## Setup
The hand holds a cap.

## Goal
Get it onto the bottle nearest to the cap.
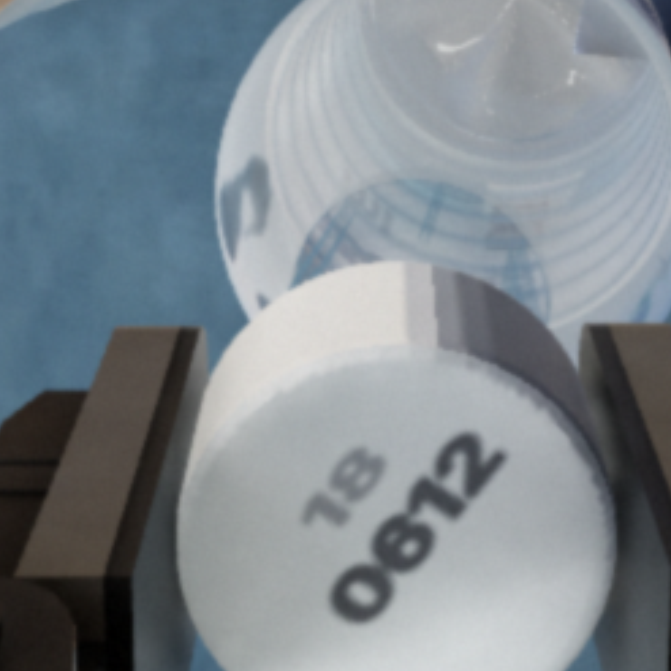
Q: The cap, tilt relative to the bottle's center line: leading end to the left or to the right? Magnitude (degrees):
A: Left, 9°

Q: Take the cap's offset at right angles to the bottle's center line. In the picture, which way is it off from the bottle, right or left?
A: right

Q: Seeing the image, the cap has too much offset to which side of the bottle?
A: The right

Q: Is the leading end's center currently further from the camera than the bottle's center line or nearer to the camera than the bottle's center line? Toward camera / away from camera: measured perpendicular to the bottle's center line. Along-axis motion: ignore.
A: Nearer

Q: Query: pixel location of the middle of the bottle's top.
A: (400, 359)

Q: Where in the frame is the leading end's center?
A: (395, 438)

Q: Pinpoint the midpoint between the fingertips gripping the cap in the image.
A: (394, 477)

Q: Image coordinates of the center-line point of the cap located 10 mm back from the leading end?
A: (396, 509)

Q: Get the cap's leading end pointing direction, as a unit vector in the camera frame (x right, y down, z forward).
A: [-0.02, -0.19, 0.98]

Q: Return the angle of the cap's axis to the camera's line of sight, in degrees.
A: 29°

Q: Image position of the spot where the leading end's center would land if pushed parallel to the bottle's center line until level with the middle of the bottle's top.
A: (430, 321)
